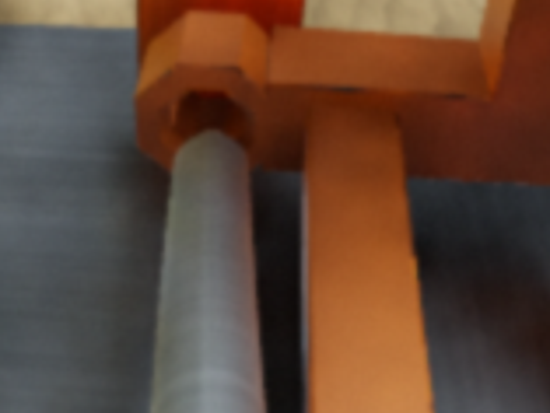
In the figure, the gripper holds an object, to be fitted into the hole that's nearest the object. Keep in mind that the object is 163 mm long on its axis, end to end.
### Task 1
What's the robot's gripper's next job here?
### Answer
Tilt the object's back end 2° left and 15° farther from the camera, pivoting on its leading end. Shift the object 0.7 mm left and 2.2 mm farther from the camera. Then push it straight in.
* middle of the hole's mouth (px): x=206, y=126
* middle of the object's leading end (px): x=212, y=142
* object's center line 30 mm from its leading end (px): x=208, y=363
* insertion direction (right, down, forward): [-0.16, -0.69, 0.70]
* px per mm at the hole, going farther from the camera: 8.9
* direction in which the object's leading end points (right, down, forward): [-0.26, -0.49, 0.83]
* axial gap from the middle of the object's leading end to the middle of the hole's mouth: 4.8 mm
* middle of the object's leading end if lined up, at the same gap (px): x=201, y=161
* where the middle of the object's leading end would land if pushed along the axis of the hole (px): x=217, y=107
